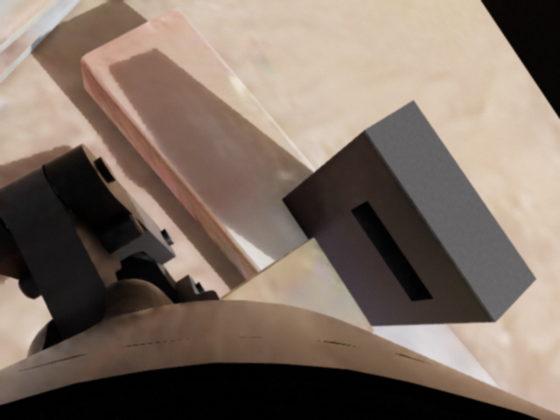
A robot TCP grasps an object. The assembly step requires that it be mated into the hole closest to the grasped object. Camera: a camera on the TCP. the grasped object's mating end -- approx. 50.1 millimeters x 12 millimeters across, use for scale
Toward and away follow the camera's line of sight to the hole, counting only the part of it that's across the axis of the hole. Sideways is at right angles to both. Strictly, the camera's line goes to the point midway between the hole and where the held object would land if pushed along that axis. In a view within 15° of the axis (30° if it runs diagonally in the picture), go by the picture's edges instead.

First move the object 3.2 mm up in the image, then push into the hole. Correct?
No. That move goes the wrong way. Tilt the object's rear end 5 degrees away from the camera, pivoting on its leading end. Move the object 3.2 mm down in the image. Then slide it straight in.
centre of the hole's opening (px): (390, 252)
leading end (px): (337, 285)
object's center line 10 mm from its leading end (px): (322, 297)
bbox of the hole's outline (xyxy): [350, 200, 433, 301]
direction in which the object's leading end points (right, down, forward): [0.74, -0.46, 0.50]
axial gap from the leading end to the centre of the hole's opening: 33.3 mm
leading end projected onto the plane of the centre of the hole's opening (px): (386, 247)
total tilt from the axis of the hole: 5 degrees
